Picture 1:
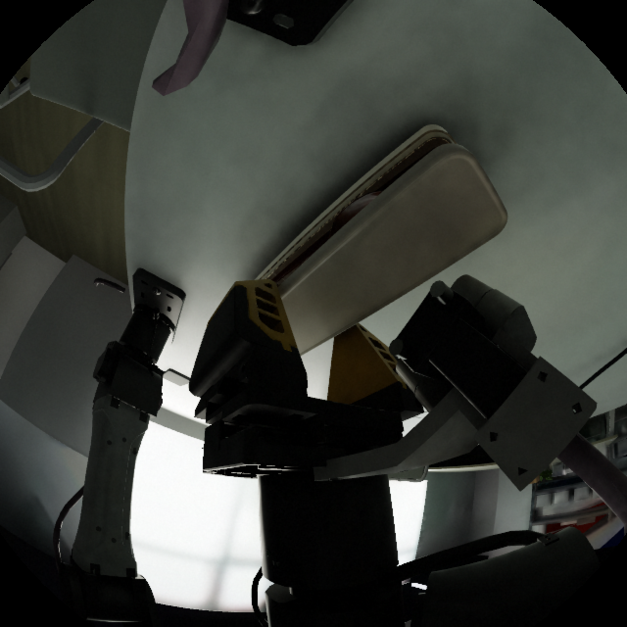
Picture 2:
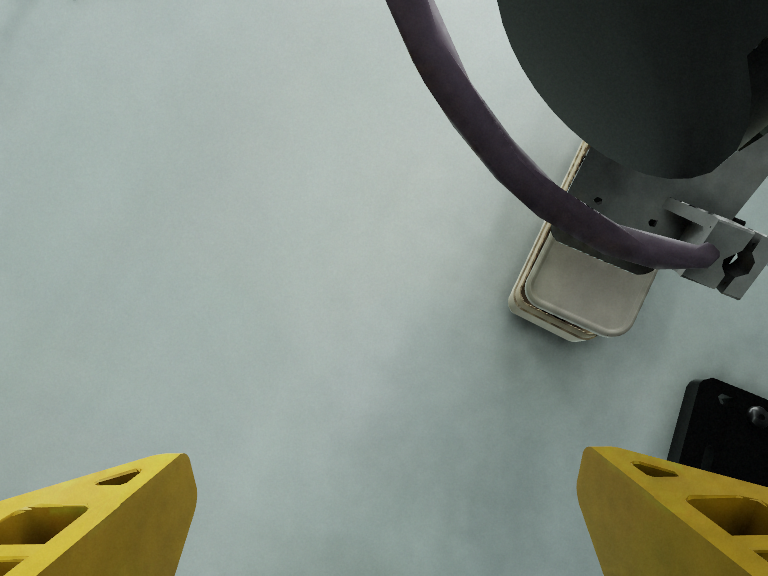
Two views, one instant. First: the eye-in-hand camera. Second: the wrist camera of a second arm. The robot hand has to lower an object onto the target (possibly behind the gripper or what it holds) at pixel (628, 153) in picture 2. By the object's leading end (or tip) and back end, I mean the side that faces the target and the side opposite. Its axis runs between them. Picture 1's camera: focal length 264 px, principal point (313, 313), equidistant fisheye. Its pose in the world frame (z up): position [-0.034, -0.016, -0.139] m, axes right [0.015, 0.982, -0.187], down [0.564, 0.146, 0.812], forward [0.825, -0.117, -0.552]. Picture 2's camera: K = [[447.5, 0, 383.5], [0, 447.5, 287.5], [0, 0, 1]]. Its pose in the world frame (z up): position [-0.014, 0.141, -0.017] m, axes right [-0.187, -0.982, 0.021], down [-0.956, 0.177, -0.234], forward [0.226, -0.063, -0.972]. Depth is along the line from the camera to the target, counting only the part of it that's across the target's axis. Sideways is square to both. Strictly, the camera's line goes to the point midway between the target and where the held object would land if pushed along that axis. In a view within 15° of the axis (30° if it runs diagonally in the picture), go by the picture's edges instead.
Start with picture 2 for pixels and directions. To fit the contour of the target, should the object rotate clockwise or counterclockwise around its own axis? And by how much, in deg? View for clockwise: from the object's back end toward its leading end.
Counterclockwise, 1 degree

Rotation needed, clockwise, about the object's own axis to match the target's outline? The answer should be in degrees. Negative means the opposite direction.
-1

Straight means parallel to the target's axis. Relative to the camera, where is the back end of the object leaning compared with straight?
Toward the camera

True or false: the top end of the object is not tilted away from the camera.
True
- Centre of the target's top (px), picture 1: (319, 275)
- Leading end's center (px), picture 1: (311, 308)
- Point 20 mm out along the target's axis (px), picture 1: (314, 297)
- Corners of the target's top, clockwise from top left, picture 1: (226, 316), (440, 127), (496, 206), (269, 339)
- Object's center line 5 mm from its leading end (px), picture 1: (311, 315)
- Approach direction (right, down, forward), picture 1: [0.19, -0.81, 0.55]
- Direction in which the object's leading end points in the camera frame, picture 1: [-0.02, -0.83, 0.56]
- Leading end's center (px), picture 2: (659, 127)
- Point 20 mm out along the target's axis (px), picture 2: (648, 134)
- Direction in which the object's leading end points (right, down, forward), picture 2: [0.19, 0.20, 0.96]
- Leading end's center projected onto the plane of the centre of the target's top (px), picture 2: (629, 156)
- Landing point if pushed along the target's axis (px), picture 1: (319, 272)
